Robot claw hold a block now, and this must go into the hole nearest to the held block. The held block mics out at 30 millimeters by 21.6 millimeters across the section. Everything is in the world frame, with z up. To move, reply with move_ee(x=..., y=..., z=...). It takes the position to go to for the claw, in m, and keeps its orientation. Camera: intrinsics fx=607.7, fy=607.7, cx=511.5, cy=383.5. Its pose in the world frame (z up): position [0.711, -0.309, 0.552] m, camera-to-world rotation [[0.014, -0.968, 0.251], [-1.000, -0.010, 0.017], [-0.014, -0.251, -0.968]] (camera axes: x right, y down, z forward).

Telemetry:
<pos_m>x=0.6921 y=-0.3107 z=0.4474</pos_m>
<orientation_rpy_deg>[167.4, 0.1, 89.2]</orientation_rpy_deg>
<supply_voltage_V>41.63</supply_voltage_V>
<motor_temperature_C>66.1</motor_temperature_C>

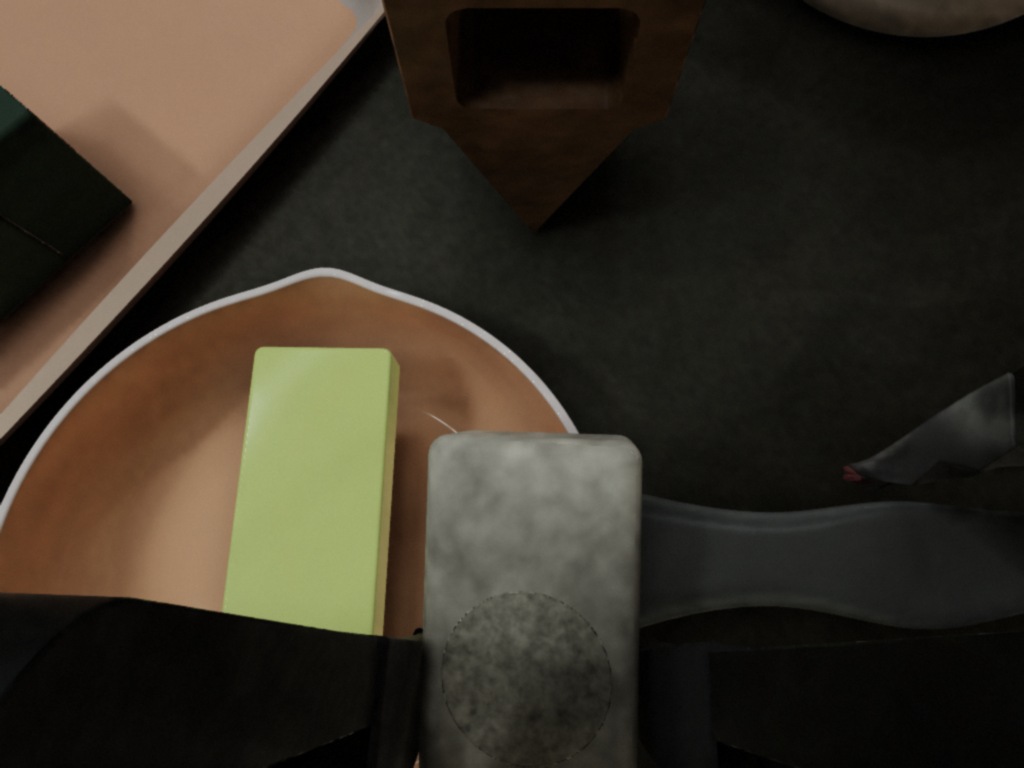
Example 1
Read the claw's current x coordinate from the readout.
0.6921

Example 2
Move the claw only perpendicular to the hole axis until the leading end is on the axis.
move_ee(x=0.6921, y=-0.3106, z=0.4521)

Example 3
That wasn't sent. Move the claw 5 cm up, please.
move_ee(x=0.6921, y=-0.3107, z=0.4974)
